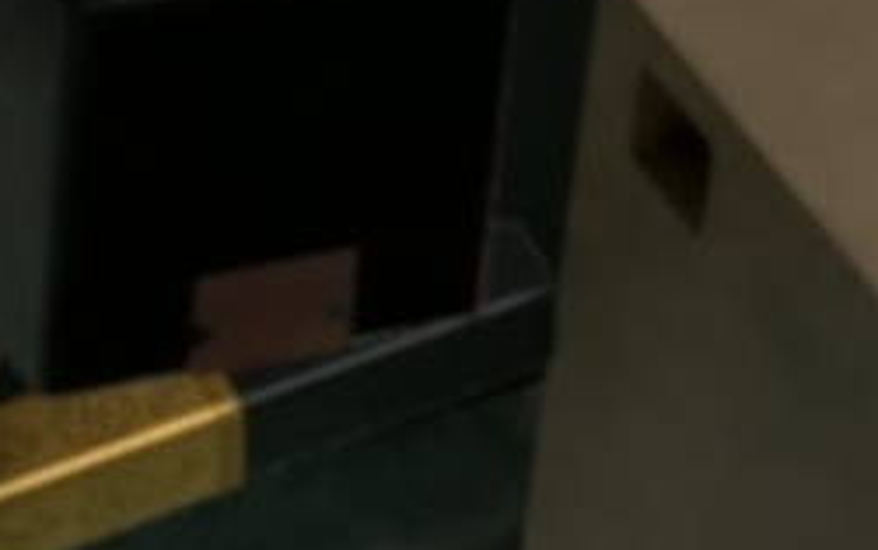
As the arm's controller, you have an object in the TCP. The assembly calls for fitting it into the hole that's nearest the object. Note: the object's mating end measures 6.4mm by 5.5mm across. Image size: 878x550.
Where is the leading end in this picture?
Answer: (540, 288)
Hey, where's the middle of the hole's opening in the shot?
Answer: (671, 150)
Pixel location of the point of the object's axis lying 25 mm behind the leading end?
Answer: (90, 456)
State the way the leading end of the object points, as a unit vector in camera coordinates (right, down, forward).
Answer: [0.89, -0.34, 0.31]
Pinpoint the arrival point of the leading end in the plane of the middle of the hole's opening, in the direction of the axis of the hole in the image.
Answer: (672, 228)
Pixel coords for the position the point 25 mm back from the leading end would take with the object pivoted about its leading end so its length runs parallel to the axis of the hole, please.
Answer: (118, 480)
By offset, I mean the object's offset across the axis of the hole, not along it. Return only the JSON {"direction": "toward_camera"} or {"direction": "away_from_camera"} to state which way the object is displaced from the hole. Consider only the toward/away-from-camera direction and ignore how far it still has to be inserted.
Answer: {"direction": "away_from_camera"}
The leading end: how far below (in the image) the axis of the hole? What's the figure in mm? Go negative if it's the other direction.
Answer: 3.6
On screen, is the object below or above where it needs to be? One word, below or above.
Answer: below
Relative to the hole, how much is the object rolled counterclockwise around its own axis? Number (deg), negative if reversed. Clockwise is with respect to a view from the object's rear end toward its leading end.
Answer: 2
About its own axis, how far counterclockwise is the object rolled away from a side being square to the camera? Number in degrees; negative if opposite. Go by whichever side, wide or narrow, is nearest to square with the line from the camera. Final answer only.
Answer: 36
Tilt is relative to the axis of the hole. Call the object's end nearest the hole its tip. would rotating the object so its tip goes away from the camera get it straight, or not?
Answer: yes
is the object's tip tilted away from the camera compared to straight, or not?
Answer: no
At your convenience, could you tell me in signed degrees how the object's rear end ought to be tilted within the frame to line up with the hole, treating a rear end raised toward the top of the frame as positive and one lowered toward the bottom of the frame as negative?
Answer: -4°
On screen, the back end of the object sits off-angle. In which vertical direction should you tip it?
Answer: Down
